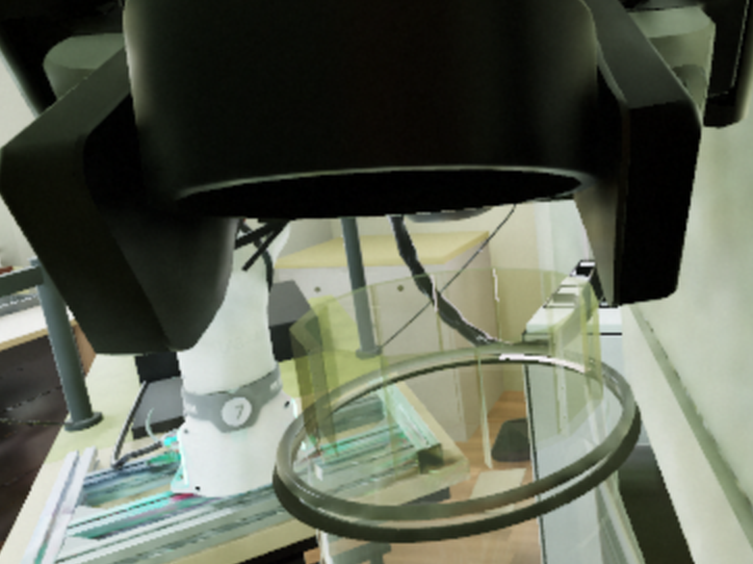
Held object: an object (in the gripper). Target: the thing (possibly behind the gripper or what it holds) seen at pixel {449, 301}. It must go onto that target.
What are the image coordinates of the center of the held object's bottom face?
x=395, y=202
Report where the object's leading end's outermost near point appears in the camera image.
x=384, y=174
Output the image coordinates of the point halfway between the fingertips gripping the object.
x=387, y=257
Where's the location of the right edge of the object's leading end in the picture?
x=593, y=192
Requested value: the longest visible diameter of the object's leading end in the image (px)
453
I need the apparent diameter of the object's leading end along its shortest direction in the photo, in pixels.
43
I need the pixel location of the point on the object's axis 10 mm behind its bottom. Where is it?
x=387, y=94
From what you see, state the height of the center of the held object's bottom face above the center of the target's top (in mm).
13
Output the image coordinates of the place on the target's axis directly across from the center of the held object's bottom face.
x=435, y=188
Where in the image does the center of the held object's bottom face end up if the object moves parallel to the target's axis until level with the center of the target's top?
x=412, y=332
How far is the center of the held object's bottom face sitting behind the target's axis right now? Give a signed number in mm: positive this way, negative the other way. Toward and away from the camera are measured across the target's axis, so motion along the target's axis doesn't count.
-9
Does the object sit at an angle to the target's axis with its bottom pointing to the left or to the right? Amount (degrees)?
3 deg left
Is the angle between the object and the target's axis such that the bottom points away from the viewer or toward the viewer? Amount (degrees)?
12 deg toward
